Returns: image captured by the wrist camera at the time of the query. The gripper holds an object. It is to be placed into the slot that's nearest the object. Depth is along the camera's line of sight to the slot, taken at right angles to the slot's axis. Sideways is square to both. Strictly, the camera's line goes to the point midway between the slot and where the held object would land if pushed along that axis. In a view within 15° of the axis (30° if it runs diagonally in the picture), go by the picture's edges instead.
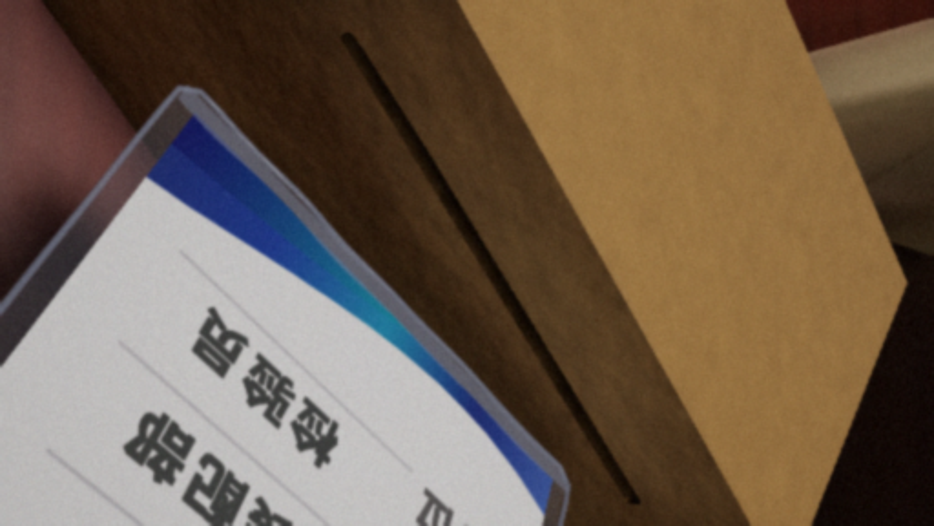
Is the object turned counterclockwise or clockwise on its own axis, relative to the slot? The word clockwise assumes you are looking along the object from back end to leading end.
counterclockwise
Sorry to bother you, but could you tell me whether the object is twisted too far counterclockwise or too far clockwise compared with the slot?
Counterclockwise
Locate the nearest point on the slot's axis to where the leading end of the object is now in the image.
(475, 331)
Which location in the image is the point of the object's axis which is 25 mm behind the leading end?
(329, 459)
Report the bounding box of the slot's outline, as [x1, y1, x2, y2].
[342, 34, 637, 504]
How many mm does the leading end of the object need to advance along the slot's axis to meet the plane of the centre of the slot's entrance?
7 mm
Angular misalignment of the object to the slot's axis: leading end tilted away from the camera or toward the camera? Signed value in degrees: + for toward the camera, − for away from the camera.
-9
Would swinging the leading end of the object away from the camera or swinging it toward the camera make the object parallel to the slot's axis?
toward
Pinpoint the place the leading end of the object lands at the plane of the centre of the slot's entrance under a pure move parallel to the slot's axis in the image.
(430, 259)
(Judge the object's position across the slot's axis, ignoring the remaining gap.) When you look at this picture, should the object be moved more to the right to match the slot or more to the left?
right
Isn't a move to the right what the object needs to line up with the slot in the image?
Yes
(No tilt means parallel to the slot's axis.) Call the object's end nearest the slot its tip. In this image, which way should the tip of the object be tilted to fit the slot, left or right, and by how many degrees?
Right, 13 degrees
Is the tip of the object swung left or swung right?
It's swung left.
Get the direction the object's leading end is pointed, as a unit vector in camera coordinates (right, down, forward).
[0.24, -0.64, 0.73]
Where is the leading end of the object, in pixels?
(398, 297)
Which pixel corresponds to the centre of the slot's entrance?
(505, 292)
